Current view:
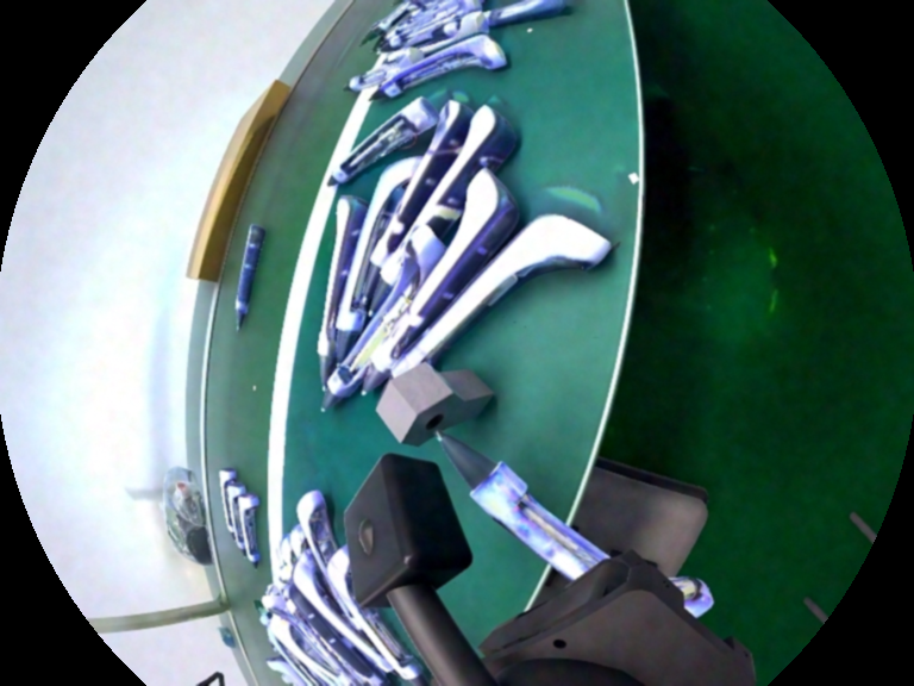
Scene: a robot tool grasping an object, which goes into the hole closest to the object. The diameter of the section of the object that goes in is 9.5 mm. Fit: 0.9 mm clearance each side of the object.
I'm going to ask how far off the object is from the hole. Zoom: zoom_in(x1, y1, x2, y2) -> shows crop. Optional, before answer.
zoom_in(390, 400, 510, 520)
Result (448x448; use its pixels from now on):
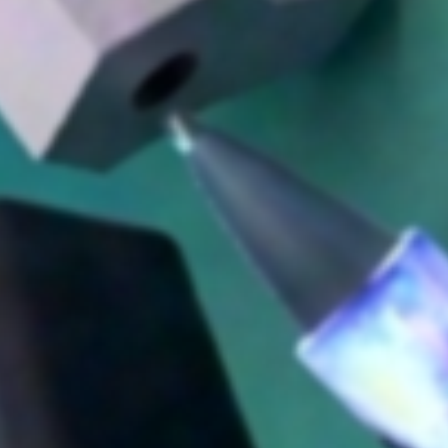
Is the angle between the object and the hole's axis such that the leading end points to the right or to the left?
left
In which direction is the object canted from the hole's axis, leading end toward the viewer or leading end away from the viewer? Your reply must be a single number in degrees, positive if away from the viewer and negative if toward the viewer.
-11
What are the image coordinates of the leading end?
(167, 113)
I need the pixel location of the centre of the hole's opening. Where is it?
(164, 81)
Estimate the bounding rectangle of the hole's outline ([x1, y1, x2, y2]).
[130, 51, 198, 110]
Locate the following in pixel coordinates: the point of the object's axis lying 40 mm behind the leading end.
(400, 318)
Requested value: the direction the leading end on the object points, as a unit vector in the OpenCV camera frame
[-0.74, -0.61, 0.29]
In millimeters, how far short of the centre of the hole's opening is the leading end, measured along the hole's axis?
3.6 mm
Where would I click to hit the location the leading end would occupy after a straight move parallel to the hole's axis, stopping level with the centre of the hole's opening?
(151, 94)
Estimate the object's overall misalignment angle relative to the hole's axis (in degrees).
13 degrees
